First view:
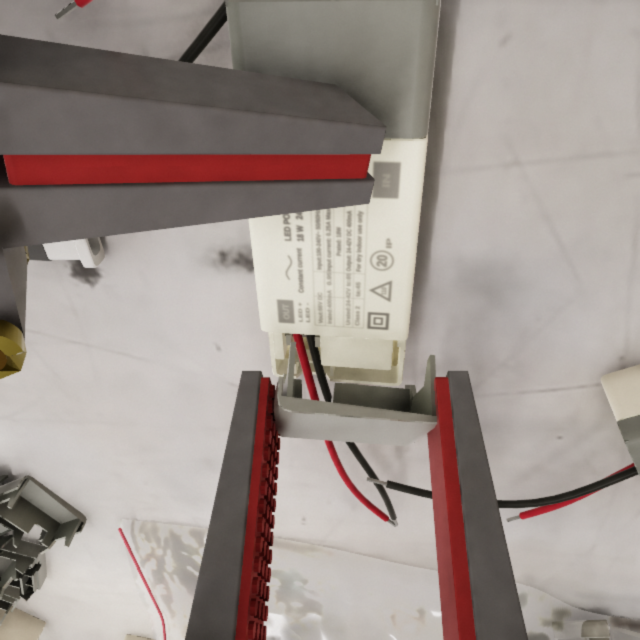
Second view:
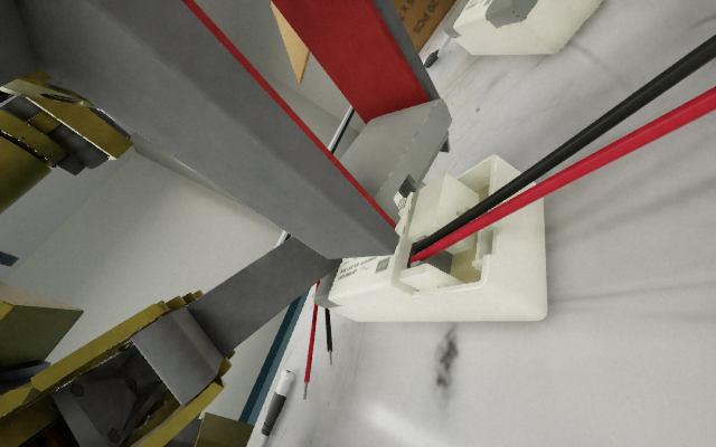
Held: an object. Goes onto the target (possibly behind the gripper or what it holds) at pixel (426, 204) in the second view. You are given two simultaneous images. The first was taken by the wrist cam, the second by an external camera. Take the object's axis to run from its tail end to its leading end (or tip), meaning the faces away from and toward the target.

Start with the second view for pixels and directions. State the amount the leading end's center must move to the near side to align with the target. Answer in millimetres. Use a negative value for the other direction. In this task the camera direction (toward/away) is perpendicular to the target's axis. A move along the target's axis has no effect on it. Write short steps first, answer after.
The second view: leading end at [397, 194], target at [426, 204]
The first view: leading end at [355, 364], target at [356, 351]
Let g be the gap along the axis, d the offset away from the second view's camera, and s the offset downward in the second view
s ≈ 1.9 mm
In the second view it looks 9.2 mm out along the axis: 0.91 g + 0.43 d - 0.01 s = 9.2
In the first view it looks 3.2 mm out along the axis: 0.66 g - 0.61 d - 0.44 s = 3.2
Solving: g = 8.8 mm, d = 2.9 mm
Answer: 2.9

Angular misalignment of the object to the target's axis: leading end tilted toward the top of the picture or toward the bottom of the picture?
down

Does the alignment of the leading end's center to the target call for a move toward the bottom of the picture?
no

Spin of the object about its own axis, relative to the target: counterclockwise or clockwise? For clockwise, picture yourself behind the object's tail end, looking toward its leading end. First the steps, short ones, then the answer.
Across its leading end, its midline runs from [368, 241] to [421, 154]
Matched to the target, that would run from [378, 241] to [411, 156]
So it's rolled about 12° clockwise
Answer: clockwise

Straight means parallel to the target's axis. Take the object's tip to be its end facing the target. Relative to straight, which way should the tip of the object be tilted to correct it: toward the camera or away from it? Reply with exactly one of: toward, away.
toward

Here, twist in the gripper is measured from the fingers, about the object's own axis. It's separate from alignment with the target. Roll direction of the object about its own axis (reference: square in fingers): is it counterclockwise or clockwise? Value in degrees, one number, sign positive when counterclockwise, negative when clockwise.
-12
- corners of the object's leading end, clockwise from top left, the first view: [290, 341], [435, 355], [409, 383], [283, 372]
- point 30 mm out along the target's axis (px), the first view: [346, 435]
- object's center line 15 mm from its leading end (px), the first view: [354, 420]
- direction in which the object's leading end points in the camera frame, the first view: [0.04, -0.90, 0.43]
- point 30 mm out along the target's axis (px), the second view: [341, 153]
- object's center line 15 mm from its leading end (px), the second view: [372, 157]
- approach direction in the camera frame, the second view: [0.85, 0.46, 0.25]
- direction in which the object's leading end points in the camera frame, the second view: [0.55, 0.61, 0.57]
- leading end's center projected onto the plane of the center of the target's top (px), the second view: [419, 208]
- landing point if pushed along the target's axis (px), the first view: [357, 342]
